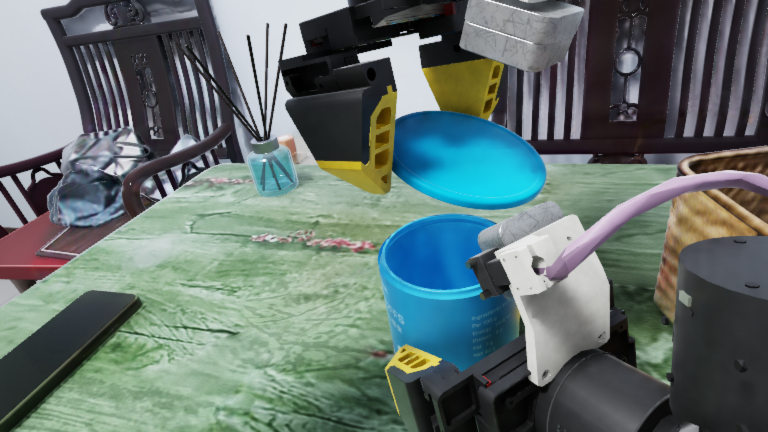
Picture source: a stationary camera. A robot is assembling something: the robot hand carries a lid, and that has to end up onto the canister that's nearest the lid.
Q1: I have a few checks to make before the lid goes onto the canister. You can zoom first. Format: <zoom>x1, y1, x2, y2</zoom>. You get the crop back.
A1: <zoom>320, 100, 610, 390</zoom>
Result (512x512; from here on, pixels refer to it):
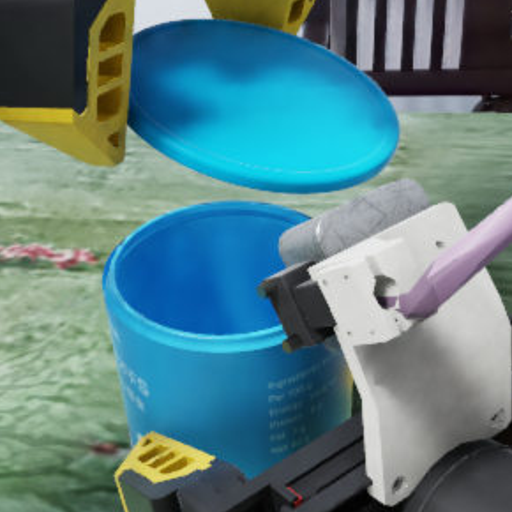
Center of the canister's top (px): (224, 260)
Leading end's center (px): (250, 100)
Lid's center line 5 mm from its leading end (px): (254, 88)
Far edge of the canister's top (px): (222, 199)
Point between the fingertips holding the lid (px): (189, 116)
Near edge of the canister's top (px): (226, 339)
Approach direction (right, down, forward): [0.14, 0.85, 0.50]
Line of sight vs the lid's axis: 60°
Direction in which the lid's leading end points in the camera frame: [-0.15, 0.75, 0.64]
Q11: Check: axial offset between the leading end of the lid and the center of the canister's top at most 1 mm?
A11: No
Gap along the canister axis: 62.3 mm
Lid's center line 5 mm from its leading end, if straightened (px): (250, 87)
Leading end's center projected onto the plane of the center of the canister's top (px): (258, 248)
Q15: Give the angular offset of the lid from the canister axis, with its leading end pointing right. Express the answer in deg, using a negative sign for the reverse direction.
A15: -17
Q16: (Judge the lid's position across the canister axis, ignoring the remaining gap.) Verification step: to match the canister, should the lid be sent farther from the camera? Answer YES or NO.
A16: NO
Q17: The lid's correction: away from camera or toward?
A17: Toward the camera.
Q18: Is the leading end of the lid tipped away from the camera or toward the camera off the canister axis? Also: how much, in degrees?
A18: Away, 8°
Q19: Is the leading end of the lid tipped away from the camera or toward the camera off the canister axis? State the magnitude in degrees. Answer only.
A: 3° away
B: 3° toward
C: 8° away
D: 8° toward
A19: C
